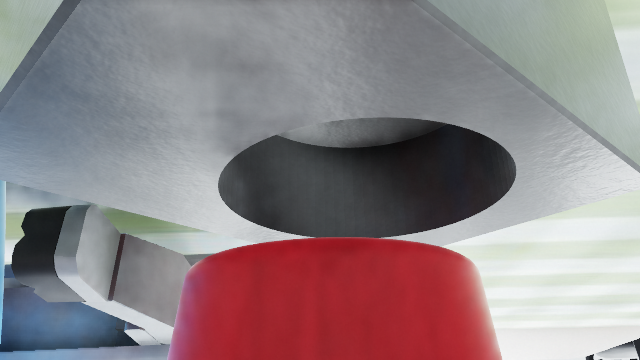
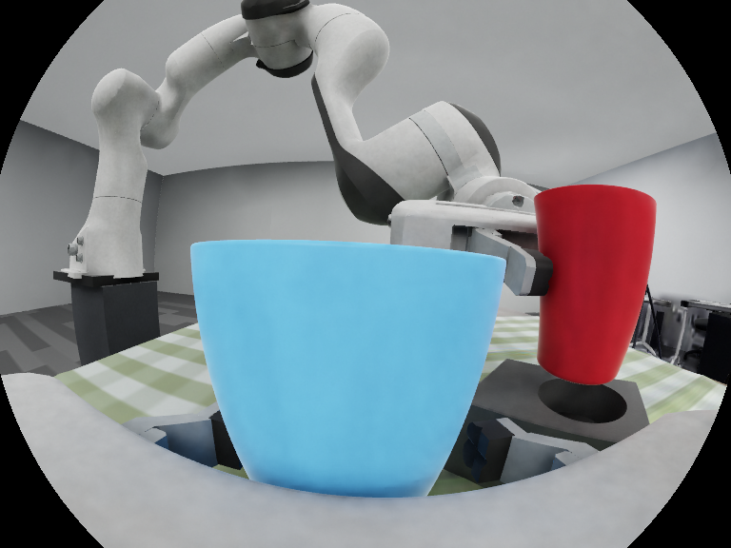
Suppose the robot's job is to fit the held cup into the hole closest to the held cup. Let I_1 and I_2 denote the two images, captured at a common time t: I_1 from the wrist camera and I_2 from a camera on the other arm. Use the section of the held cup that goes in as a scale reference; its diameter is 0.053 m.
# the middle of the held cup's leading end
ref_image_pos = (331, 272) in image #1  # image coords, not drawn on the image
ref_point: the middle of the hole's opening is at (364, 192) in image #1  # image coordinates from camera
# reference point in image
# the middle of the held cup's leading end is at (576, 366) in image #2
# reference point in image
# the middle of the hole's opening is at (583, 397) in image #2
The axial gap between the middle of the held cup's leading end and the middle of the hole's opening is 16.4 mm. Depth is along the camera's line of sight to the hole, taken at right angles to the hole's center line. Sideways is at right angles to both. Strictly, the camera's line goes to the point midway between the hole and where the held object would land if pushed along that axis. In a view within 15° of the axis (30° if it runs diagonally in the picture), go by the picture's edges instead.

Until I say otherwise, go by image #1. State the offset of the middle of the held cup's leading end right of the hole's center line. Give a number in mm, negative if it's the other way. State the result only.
-6.5

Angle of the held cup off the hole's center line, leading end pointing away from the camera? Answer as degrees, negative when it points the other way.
-3

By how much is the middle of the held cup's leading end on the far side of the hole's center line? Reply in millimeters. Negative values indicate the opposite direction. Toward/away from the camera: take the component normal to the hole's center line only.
-5.6
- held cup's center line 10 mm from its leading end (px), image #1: (332, 334)
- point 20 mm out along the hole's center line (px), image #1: (370, 299)
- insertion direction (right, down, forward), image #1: [-0.02, -0.91, 0.42]
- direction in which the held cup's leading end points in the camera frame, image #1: [-0.02, -0.93, 0.37]
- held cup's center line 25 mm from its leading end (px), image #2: (587, 318)
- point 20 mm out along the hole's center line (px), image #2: (592, 361)
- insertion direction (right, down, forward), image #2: [-0.05, 1.00, 0.05]
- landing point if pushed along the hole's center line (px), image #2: (568, 395)
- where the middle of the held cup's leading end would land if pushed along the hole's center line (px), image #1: (328, 182)

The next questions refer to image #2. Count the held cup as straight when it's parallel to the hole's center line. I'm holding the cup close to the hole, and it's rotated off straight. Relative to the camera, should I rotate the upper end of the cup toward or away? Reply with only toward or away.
away

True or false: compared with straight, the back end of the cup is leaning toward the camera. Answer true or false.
true
